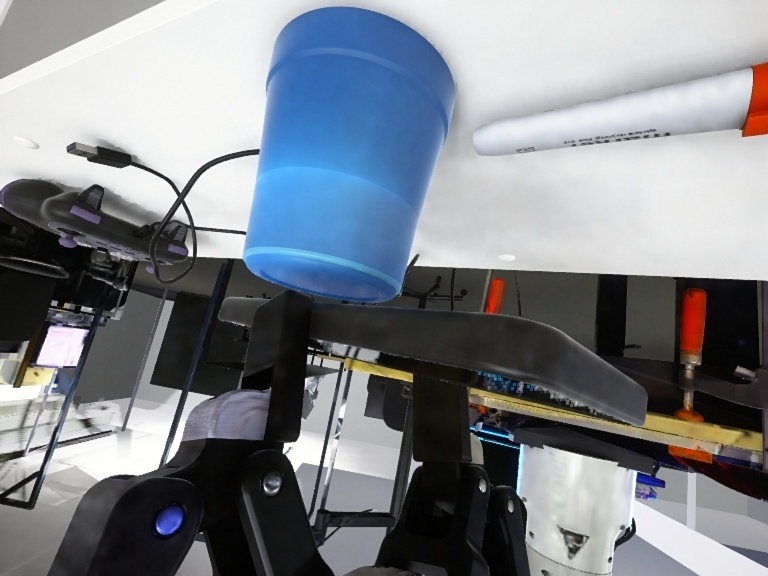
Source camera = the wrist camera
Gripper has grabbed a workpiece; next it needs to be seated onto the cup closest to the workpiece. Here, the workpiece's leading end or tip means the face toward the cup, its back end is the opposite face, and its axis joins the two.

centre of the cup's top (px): (321, 285)
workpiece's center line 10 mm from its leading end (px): (379, 361)
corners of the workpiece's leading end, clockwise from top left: (219, 294), (544, 312), (655, 391), (343, 337)
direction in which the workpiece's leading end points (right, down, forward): [0.26, -0.94, 0.23]
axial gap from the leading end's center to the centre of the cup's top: 13.2 mm
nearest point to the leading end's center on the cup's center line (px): (313, 321)
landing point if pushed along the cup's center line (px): (394, 293)

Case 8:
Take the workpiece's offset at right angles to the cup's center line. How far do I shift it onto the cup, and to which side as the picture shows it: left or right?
25.9 mm to the left

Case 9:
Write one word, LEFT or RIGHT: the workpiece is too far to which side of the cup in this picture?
RIGHT

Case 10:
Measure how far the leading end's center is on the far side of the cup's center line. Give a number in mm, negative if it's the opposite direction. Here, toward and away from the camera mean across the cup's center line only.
-13.5

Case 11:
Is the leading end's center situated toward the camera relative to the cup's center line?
yes

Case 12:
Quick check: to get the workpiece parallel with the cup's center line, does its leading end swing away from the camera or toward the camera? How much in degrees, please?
toward, 1°
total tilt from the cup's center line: 5°
